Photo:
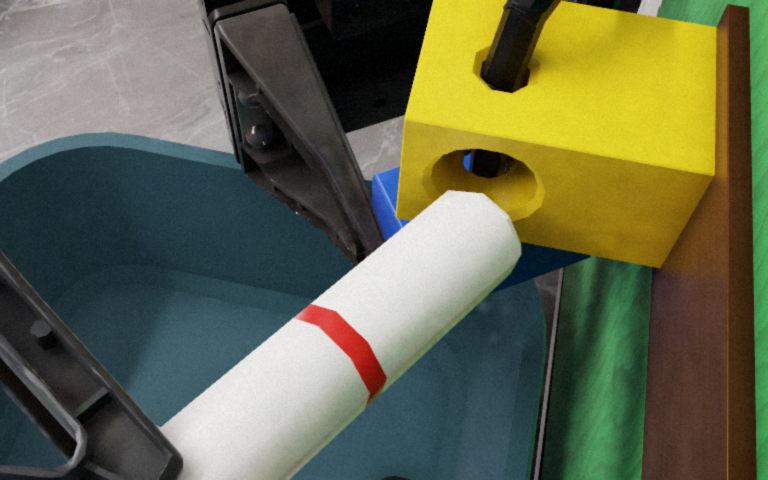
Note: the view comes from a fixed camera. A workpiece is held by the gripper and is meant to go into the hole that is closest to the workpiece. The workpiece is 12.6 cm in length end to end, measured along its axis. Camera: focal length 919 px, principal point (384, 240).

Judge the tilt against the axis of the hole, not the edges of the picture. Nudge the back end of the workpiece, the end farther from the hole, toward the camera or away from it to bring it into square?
Away from it
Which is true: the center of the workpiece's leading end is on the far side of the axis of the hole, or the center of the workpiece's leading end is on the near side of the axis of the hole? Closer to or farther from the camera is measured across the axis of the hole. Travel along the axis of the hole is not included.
far side
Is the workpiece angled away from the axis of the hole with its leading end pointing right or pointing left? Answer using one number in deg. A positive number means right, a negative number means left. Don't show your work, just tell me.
32.1
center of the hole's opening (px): (482, 187)
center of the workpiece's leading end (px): (486, 226)
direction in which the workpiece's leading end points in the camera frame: [0.69, -0.57, 0.45]
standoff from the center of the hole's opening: 7 mm
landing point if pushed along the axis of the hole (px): (491, 197)
